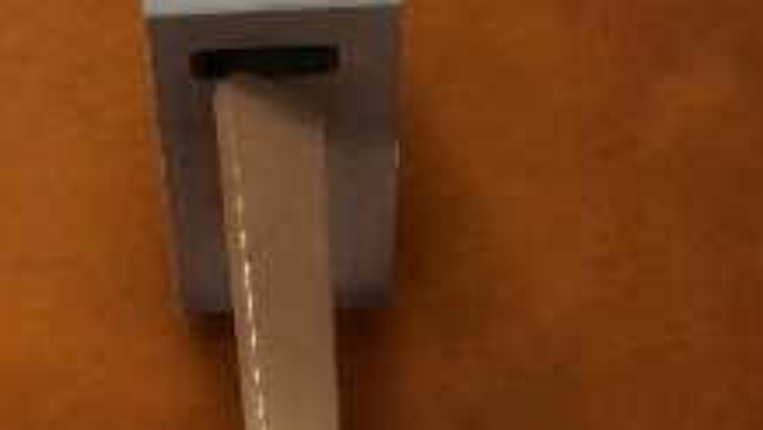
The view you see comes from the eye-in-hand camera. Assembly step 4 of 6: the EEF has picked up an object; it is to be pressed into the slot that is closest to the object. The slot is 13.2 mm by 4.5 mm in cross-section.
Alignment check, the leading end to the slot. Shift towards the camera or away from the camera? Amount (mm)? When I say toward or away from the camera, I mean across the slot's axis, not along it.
towards, 0.3 mm
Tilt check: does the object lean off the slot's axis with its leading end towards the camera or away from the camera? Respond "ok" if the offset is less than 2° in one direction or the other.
away
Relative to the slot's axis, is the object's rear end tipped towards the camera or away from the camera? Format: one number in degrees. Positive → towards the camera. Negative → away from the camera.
+12
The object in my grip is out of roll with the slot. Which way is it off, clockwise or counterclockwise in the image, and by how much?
Clockwise, by 28°.
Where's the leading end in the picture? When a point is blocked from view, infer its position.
[267, 88]
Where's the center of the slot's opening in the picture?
[264, 62]
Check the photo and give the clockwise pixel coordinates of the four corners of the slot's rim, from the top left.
[201, 52], [327, 46], [327, 71], [203, 77]
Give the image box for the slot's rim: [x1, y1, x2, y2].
[201, 46, 327, 77]
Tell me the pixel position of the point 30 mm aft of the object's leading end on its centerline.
[284, 313]
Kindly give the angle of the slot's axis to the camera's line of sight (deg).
55°
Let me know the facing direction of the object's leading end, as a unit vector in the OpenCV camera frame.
[0.00, -0.60, 0.80]
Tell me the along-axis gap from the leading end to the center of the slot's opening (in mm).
3.2 mm
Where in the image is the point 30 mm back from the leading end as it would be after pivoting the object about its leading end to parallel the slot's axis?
[283, 349]
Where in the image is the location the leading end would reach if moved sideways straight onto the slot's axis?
[265, 86]
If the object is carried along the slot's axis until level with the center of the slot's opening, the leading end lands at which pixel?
[266, 63]
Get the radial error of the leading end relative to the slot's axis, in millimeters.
0.3 mm
